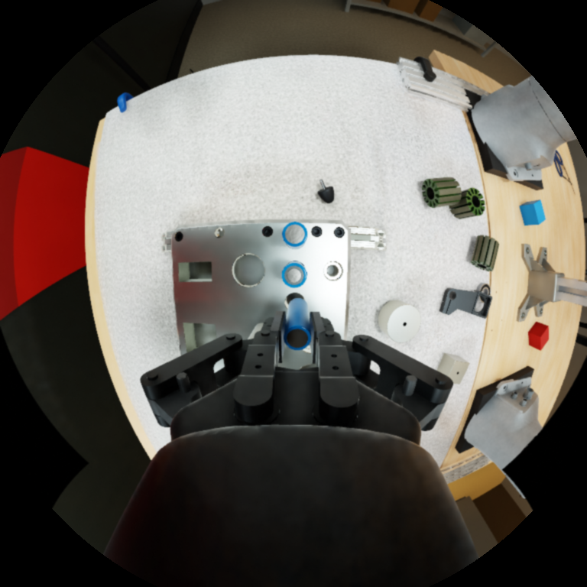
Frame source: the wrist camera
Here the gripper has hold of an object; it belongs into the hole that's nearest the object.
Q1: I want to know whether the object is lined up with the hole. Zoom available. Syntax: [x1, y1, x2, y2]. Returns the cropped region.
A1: [240, 260, 340, 360]
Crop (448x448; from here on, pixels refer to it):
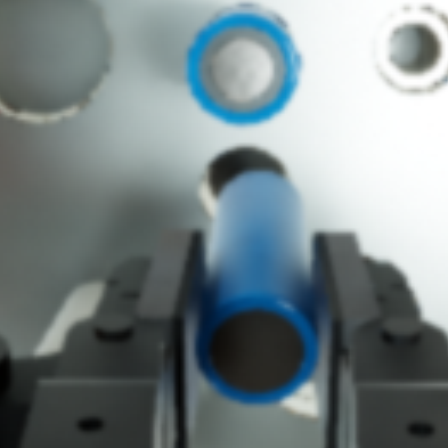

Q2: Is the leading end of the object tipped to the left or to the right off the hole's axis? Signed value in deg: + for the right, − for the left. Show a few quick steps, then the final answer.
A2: Leading end at (260, 211)
50 mm back along its center line: (257, 313)
If it were straight, that would be at (262, 283)
The difference has a component of 4.4 px to the left
At about 6.41 px/mm, that's 4.4 / 6.41 = 0.7 mm
Its tail end leans asin(0.7 / 50) = 1° that way, so its leading end points to the right
Final answer: 1

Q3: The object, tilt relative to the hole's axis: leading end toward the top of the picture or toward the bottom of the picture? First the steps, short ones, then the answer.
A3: Leading end at (260, 211)
50 mm back along its center line: (257, 313)
If it were straight, that would be at (262, 283)
The difference has a component of 31.1 px toward the bottom of the picture
At about 6.08 px/mm, that's 31.1 / 6.08 = 5.1 mm
Its tail end leans asin(5.1 / 50) = 6° that way, so its leading end points toward the top of the picture
Final answer: up

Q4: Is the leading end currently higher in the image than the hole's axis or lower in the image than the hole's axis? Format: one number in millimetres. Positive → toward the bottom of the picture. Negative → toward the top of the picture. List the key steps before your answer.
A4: Leading end at (260, 211), hole at (246, 191)
Gap along the axis ≈ 6.8 mm
Pushed straight in, it lands at (259, 204)
Its miss has a component of 13.0 px toward the bottom of the picture
Scale that way ≈ 4.64 px/mm
Offset = 13.0 / 4.64 = 2.8 mm
Final answer: 2.8
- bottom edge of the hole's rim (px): (246, 234)
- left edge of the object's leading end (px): (215, 211)
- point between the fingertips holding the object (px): (257, 303)
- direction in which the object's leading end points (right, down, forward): [0.03, -0.26, 0.96]
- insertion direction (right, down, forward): [0.01, -0.16, 0.99]
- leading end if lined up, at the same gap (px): (245, 198)
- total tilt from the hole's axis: 6°
